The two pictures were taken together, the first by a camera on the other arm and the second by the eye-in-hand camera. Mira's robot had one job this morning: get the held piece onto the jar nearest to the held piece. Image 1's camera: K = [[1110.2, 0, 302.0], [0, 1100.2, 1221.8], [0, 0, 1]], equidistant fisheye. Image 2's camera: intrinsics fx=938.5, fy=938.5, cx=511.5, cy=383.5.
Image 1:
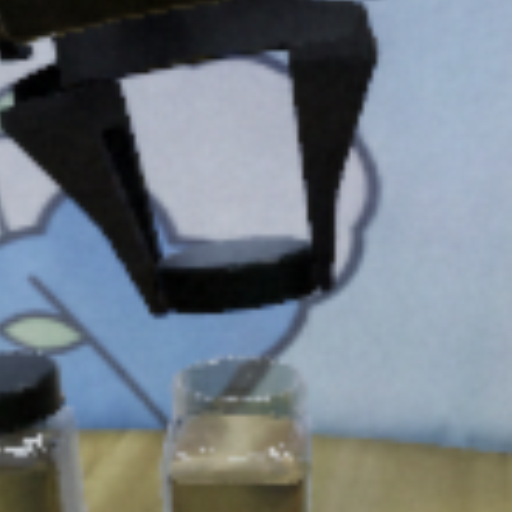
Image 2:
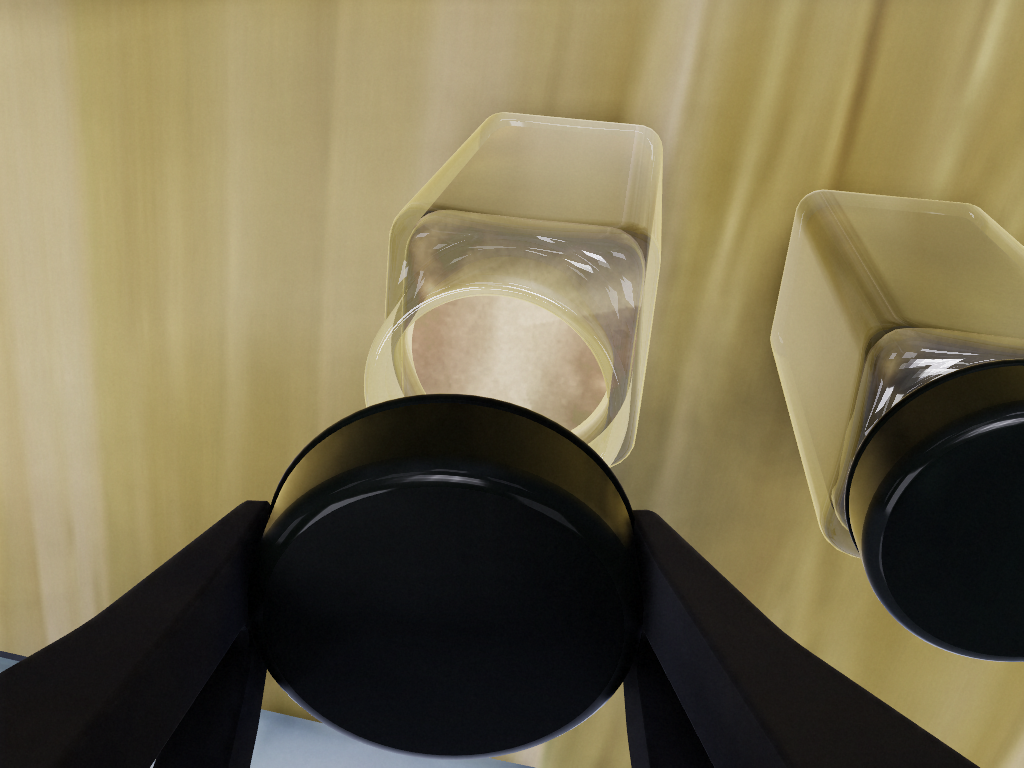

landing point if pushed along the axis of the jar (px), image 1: (241, 368)
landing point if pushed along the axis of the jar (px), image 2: (487, 447)
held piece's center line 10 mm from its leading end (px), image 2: (446, 609)
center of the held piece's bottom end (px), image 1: (240, 293)
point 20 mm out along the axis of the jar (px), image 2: (468, 481)
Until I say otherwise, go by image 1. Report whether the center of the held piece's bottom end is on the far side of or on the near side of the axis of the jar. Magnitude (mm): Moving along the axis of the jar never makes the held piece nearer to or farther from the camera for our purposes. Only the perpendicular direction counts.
far side, 7 mm
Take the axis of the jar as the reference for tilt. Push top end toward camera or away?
toward
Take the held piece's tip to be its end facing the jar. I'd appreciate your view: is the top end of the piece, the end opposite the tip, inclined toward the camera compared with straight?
No
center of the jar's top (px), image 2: (494, 405)
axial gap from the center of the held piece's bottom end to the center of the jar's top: 25 mm
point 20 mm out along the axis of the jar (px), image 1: (236, 315)
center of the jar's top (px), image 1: (237, 376)
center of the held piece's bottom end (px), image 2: (453, 550)
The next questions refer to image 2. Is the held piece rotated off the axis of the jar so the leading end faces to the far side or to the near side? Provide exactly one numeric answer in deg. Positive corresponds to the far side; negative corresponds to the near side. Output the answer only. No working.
-1
